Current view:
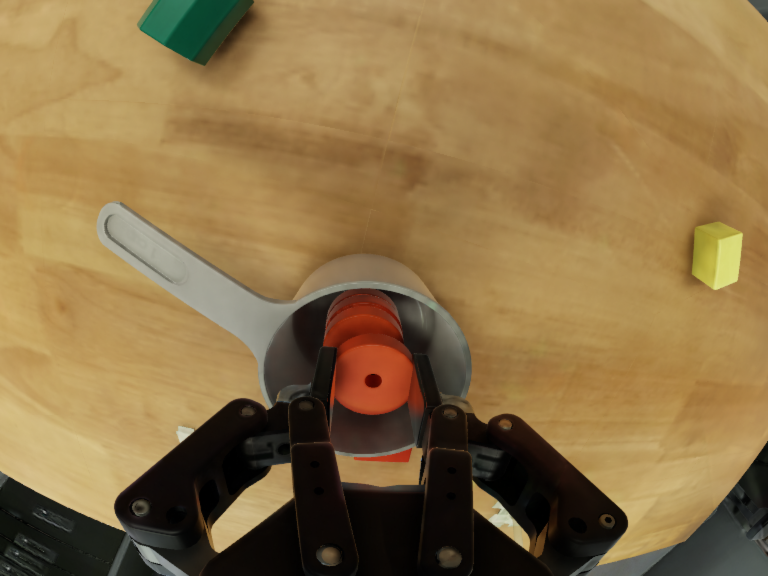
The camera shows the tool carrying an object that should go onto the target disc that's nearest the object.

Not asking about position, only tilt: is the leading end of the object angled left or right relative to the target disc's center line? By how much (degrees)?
1 degree right
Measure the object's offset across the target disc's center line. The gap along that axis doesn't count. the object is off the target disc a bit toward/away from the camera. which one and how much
away, 4.7 mm
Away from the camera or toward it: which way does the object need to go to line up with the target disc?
toward
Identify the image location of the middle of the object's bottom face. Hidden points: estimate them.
x=372, y=369
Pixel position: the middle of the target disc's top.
x=363, y=351
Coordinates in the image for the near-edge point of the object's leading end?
x=371, y=332
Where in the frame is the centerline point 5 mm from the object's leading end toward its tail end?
x=372, y=375
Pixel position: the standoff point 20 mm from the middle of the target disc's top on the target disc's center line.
x=364, y=376
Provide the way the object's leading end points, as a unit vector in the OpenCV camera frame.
[-0.04, -0.38, 0.92]
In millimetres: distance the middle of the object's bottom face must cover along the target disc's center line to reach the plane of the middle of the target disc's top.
7.5 mm
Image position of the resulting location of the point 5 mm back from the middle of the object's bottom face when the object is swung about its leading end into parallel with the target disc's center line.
x=372, y=375
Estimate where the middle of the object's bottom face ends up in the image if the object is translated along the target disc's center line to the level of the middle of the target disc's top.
x=372, y=360
